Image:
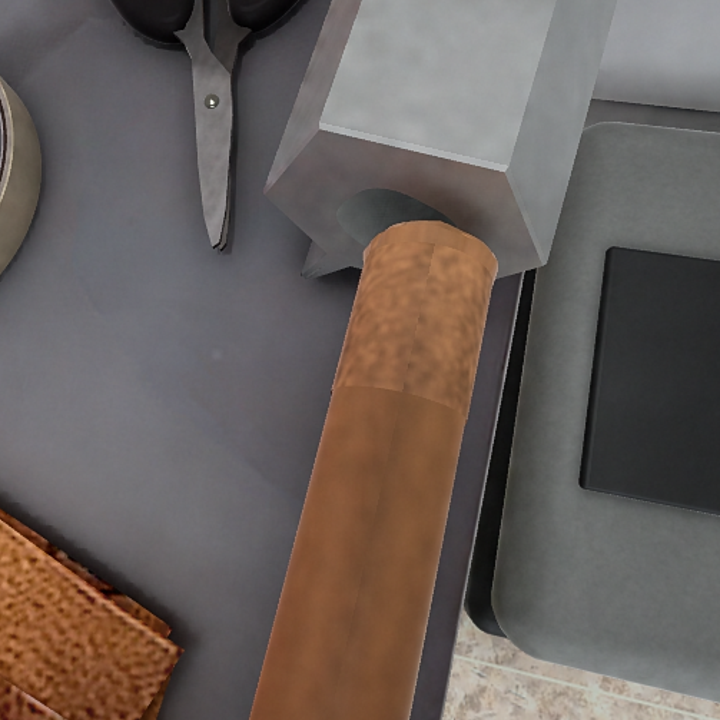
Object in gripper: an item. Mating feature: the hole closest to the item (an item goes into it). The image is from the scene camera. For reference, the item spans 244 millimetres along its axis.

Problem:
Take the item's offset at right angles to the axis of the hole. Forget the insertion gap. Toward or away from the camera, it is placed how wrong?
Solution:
Too much toward the camera

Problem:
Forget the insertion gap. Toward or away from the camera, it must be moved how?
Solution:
Away from the camera

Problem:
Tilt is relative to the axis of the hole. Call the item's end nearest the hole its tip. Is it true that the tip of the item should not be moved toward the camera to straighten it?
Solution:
No

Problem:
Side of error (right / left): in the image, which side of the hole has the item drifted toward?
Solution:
Right

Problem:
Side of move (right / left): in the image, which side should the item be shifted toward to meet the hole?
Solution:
Left

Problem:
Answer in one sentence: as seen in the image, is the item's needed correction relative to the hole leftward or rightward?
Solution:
Its needed correction is leftward.

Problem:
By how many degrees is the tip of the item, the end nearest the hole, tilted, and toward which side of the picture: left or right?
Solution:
4° to the left

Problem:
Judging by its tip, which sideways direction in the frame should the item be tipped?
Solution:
Right
